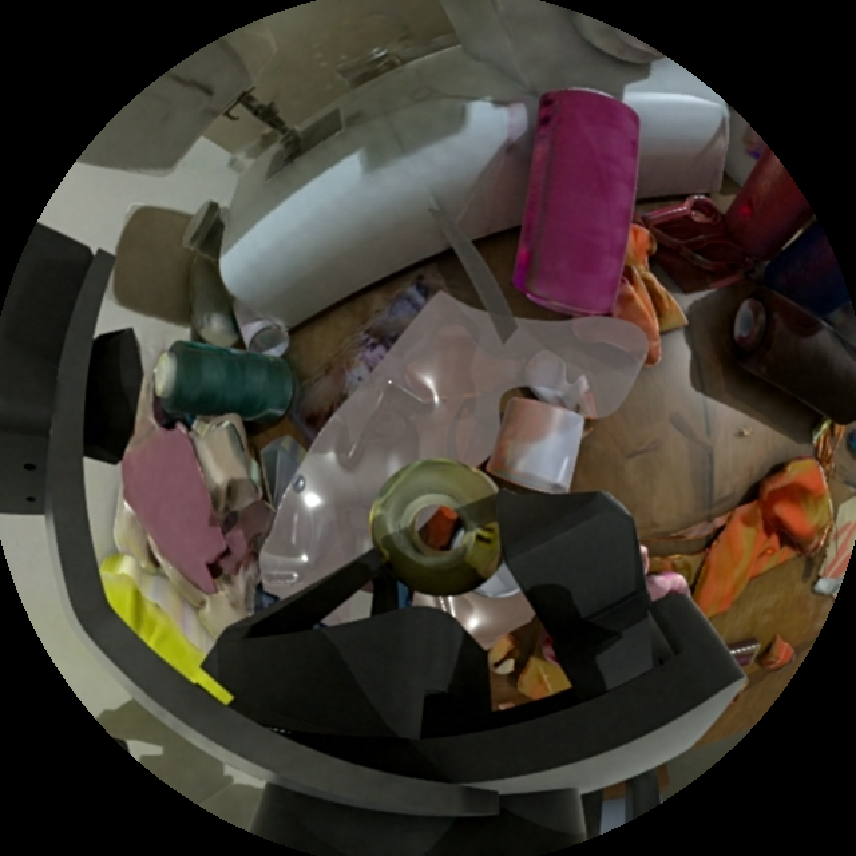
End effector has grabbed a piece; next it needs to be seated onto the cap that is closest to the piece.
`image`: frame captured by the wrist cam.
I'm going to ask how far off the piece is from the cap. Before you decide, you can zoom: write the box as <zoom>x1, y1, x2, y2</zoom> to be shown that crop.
<zoom>320, 360, 580, 620</zoom>
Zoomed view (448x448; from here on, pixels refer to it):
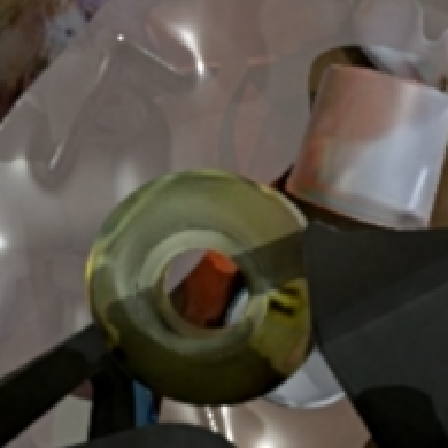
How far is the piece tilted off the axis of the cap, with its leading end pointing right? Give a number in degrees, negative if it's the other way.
-7
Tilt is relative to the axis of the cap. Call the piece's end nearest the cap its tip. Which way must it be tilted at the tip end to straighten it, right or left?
right
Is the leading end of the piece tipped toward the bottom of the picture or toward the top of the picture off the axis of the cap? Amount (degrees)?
4 degrees down
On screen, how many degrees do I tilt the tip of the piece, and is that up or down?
4°, up
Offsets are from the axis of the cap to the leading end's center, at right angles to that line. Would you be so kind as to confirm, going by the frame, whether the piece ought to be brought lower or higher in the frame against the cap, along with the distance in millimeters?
Lower, 21 mm
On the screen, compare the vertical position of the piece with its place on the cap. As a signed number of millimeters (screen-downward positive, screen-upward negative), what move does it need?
+21 mm
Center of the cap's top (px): (296, 343)
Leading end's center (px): (209, 286)
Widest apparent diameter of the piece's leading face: 229 px
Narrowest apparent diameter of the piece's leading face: 219 px
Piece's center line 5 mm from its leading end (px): (204, 291)
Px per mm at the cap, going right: 3.5
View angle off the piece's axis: 18 degrees
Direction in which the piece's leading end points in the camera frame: [0.27, 0.10, 0.96]
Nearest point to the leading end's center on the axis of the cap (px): (281, 373)
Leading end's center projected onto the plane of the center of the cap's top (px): (233, 266)
